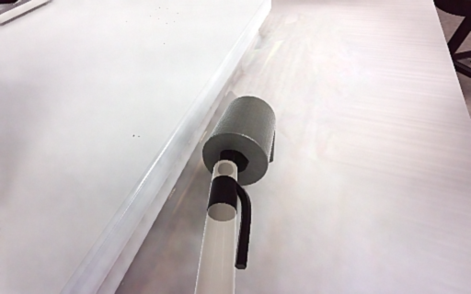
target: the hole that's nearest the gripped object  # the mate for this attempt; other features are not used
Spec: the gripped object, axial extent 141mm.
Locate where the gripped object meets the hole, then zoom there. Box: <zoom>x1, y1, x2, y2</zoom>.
<zoom>170, 120, 280, 230</zoom>
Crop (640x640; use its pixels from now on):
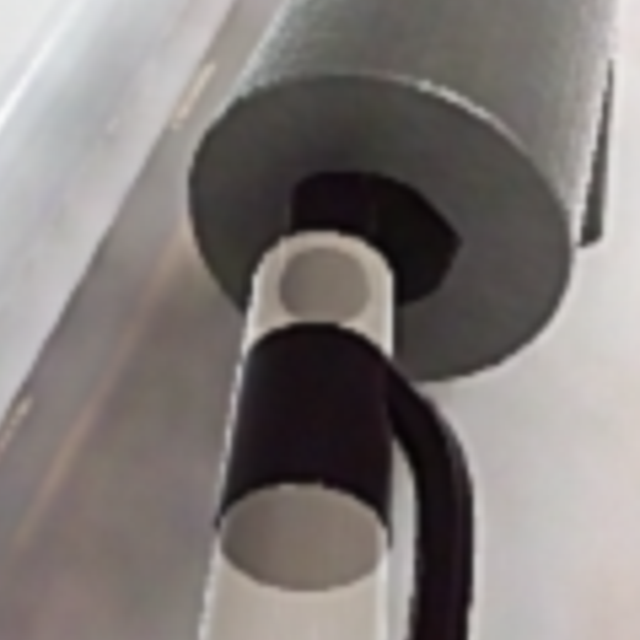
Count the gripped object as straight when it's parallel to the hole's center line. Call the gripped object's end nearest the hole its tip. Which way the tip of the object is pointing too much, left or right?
It points too much to the left.
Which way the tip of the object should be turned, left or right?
It should be turned to the right.
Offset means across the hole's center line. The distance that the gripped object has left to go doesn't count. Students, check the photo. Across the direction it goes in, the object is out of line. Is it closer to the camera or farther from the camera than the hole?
Closer
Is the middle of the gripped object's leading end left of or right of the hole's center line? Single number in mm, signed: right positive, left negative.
-5
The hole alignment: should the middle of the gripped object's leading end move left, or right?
right
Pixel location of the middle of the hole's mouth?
(373, 241)
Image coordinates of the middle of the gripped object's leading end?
(331, 203)
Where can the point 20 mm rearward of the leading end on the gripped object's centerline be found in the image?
(315, 378)
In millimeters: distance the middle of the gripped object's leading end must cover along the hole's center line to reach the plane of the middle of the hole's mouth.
1 mm
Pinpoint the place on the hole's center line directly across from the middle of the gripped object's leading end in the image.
(370, 250)
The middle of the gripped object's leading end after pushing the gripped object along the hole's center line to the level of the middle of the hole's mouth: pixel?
(335, 194)
